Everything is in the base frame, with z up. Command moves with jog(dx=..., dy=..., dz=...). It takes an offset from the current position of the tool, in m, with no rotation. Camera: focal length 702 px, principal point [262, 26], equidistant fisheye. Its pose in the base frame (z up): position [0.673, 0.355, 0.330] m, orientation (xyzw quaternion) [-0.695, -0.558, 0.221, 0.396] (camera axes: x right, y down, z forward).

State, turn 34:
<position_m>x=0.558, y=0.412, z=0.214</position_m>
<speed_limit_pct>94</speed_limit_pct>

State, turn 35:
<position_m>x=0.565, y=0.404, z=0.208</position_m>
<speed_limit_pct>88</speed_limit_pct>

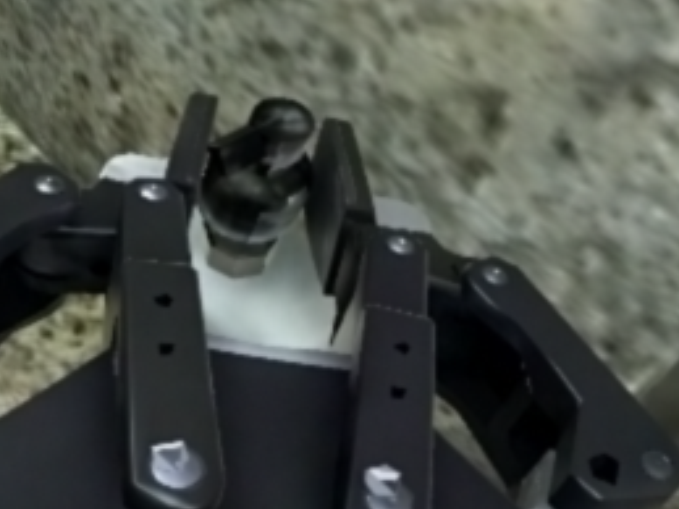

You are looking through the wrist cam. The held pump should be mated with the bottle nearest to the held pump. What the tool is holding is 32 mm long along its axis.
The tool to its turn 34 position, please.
jog(dx=-0.007, dy=0.008, dz=0.006)
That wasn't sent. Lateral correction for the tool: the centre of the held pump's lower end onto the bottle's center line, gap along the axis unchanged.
jog(dx=0.000, dy=0.000, dz=0.000)
